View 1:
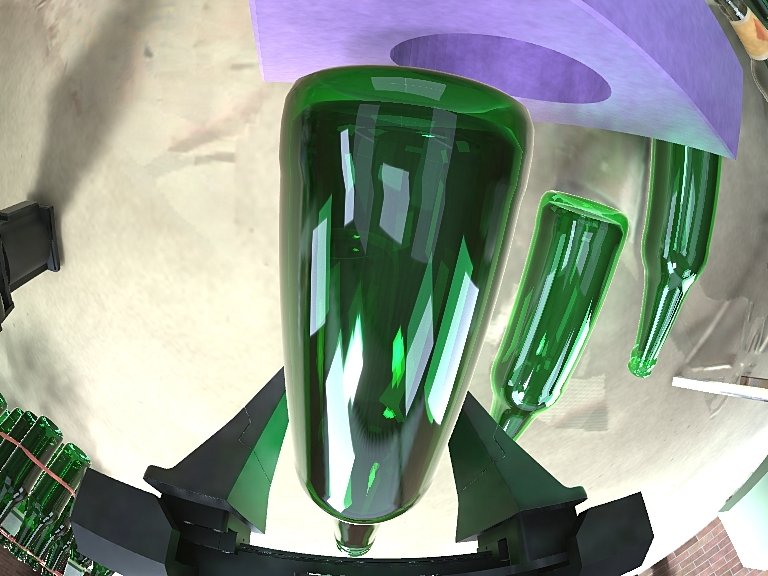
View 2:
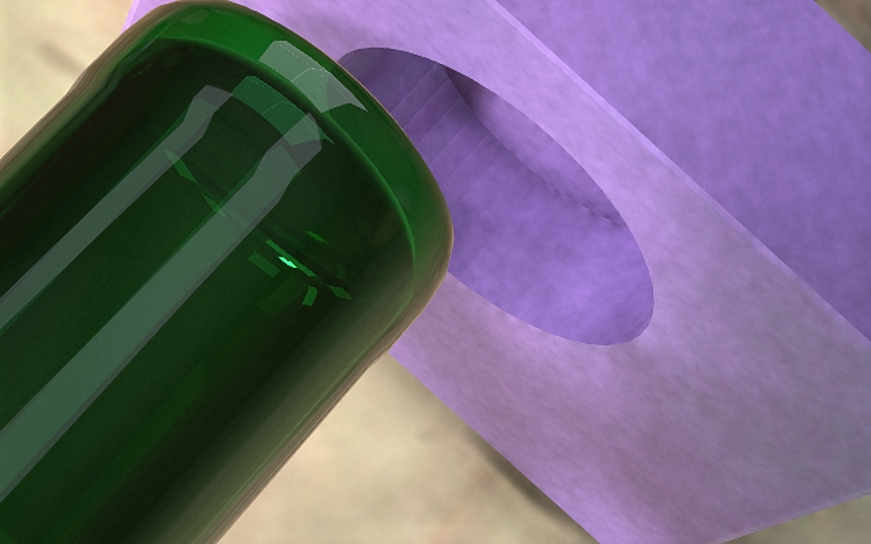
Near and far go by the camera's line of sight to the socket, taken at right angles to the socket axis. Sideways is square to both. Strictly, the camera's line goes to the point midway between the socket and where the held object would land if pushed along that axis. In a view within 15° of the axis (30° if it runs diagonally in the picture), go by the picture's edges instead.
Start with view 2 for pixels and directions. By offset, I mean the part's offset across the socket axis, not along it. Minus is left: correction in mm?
29 mm

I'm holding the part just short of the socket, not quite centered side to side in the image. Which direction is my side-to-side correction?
Rightward.

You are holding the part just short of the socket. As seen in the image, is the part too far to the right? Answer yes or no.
No

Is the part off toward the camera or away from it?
toward

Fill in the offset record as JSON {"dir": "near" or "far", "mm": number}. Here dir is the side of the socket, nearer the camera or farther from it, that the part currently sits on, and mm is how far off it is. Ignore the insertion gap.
{"dir": "near", "mm": 2}

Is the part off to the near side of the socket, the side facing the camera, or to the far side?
near
